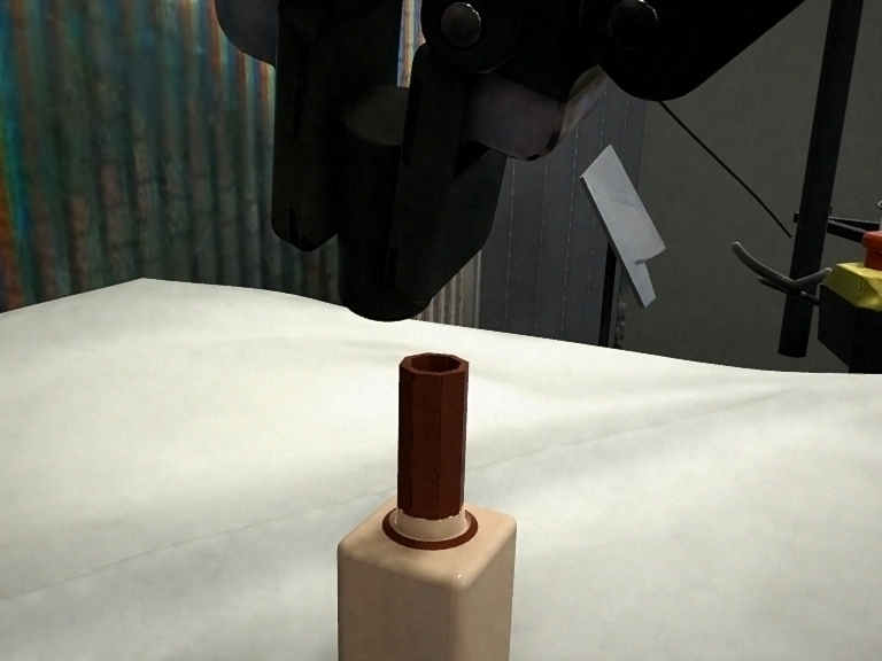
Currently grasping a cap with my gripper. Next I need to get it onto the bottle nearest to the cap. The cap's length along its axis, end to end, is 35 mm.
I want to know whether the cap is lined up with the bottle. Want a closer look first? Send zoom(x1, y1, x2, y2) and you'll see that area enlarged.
zoom(260, 70, 680, 490)
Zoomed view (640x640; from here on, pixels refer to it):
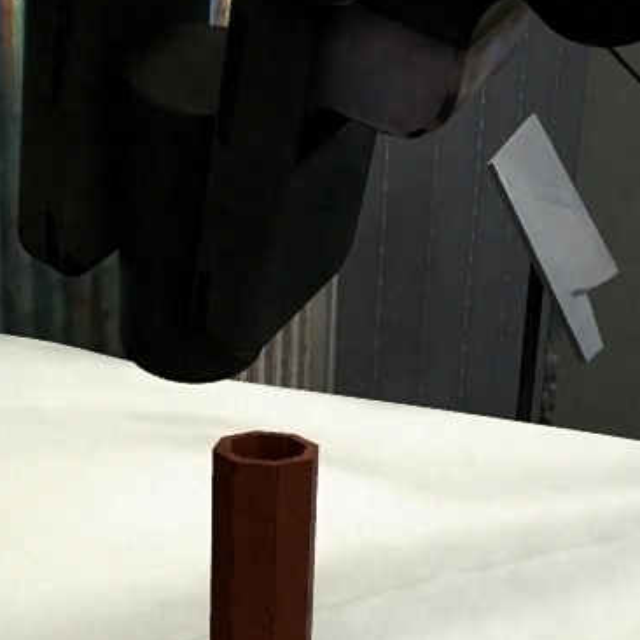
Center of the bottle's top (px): (266, 447)
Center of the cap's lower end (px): (191, 333)
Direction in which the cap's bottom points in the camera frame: [-0.10, 0.70, 0.71]
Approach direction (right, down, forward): [-0.03, 0.96, 0.28]
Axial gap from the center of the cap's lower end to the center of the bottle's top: 13.4 mm
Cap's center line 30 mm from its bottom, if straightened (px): (193, 63)
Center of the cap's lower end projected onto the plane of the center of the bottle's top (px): (190, 444)
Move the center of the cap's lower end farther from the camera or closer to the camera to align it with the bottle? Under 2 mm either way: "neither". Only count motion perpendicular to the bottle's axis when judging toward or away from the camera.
neither
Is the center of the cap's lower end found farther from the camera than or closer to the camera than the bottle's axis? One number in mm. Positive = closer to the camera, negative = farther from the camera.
-0.6
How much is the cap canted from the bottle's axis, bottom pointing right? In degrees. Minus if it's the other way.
-3
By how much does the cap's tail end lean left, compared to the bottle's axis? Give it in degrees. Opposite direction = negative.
-3
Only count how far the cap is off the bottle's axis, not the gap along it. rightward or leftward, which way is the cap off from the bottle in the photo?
leftward
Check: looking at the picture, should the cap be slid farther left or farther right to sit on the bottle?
Farther right
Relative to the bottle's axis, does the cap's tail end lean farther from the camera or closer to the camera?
Closer
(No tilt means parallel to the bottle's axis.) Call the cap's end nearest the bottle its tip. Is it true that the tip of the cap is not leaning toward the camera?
Yes
